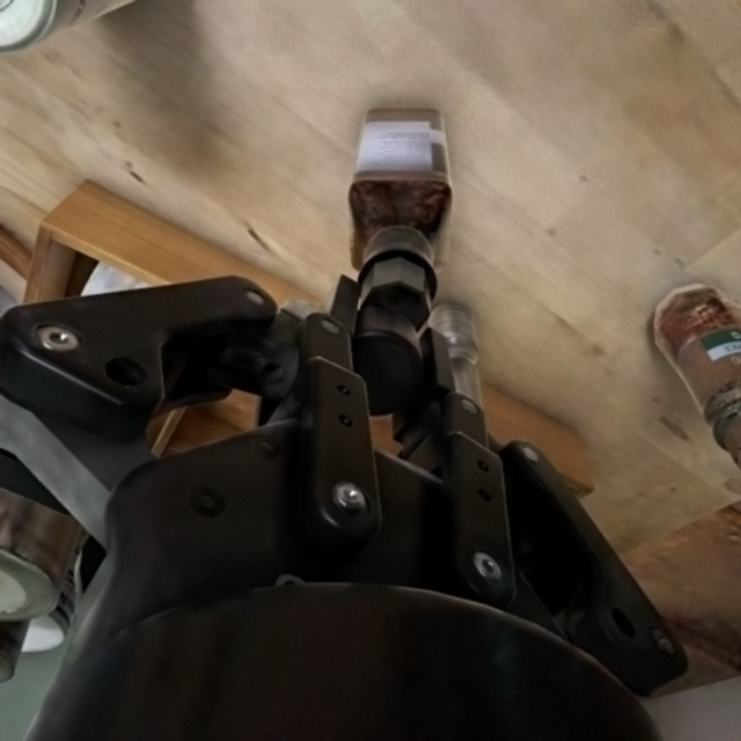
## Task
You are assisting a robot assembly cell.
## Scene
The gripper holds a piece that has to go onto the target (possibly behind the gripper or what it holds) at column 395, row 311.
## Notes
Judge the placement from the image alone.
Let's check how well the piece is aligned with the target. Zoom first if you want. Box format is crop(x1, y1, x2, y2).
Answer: crop(310, 240, 490, 420)
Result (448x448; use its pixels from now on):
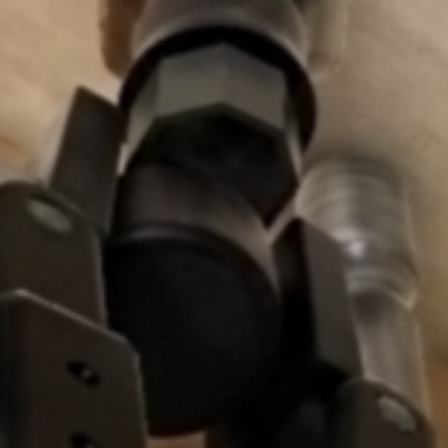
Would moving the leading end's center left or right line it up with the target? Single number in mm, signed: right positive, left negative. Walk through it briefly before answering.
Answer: Leading end at (162, 267), target at (212, 177)
Gap along the axis ≈ 12.2 mm
Pushed straight on, it lands at (167, 208)
Its miss has a component of 44.0 px left
Scale that way ≈ 7.9 px/mm
Offset = 44.0 / 7.9 = 5.6 mm
So: +5.6
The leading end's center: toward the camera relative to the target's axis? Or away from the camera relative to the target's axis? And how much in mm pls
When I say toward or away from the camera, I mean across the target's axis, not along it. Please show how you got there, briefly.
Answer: Leading end at (162, 267), target at (212, 177)
Gap along the axis ≈ 12.2 mm
Pushed straight on, it lands at (167, 208)
Its miss has a component of 33.9 px away from the camera
Scale that way ≈ 6.4 px/mm
Offset = 33.9 / 6.4 = 5.3 mm
So: Away, 5.3 mm
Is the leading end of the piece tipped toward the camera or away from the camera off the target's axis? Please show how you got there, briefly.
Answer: Leading end at (162, 267)
10 mm back along its center line: (161, 305)
If it were straight, that would be at (158, 321)
The difference has a component of 14.9 px toward the camera
At about 6.52 px/mm, that's 14.9 / 6.52 = 2.3 mm
Its rear end leans asin(2.3 / 10) = 13° that way, so its leading end points away from the camera
So: Away
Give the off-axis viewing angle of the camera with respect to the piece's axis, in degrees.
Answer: 26°
